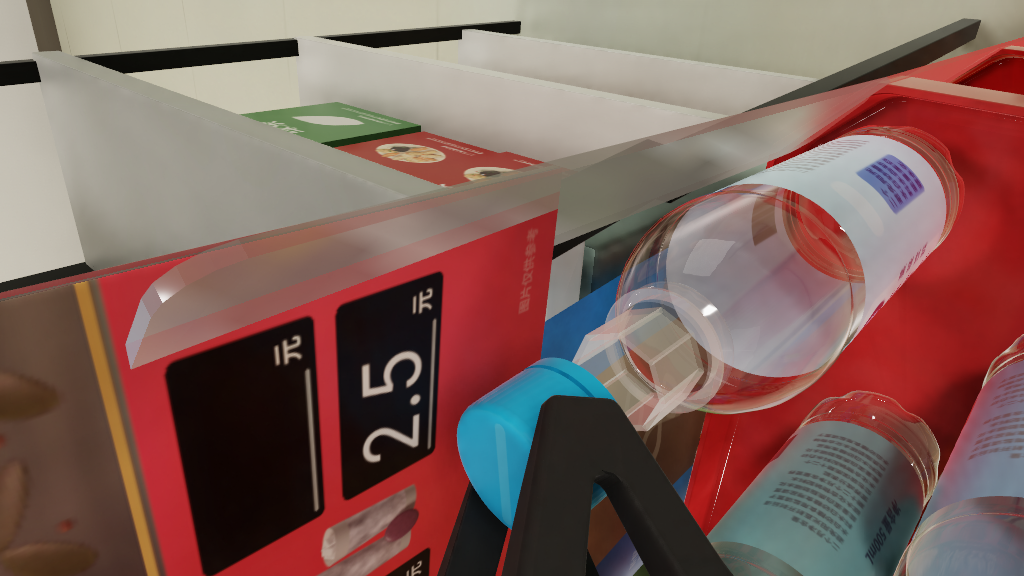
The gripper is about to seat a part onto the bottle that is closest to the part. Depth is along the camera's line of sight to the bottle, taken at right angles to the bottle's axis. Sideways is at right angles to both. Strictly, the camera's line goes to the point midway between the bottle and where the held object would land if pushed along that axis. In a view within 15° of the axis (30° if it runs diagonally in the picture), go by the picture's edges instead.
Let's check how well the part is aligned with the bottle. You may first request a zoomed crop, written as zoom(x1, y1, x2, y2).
zoom(440, 290, 690, 540)
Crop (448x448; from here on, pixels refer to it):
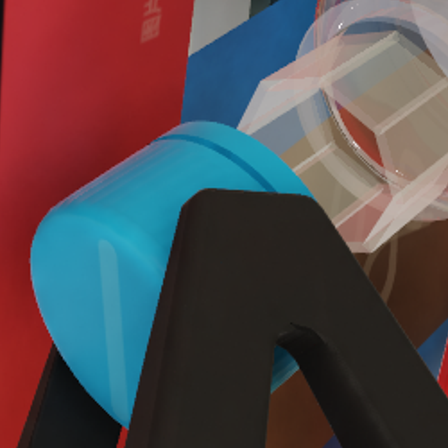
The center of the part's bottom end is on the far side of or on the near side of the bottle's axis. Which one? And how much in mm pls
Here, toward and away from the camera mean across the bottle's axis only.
2 mm to the far side
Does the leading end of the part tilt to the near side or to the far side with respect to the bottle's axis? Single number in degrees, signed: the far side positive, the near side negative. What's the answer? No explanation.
-6
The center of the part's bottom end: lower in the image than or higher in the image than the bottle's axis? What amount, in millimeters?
2 mm lower
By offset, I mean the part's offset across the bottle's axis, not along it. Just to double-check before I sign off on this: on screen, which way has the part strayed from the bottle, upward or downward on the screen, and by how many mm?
Downward, 2 mm
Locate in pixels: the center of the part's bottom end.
(241, 238)
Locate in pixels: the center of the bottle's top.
(315, 165)
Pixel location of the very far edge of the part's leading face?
(184, 279)
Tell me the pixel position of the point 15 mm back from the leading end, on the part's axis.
(150, 306)
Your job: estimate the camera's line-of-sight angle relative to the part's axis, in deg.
54
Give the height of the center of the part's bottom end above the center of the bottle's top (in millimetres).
15
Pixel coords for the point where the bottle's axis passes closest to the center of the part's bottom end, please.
(243, 216)
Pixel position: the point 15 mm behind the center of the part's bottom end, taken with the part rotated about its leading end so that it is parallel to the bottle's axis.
(156, 300)
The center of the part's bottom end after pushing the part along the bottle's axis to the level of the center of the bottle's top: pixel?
(313, 186)
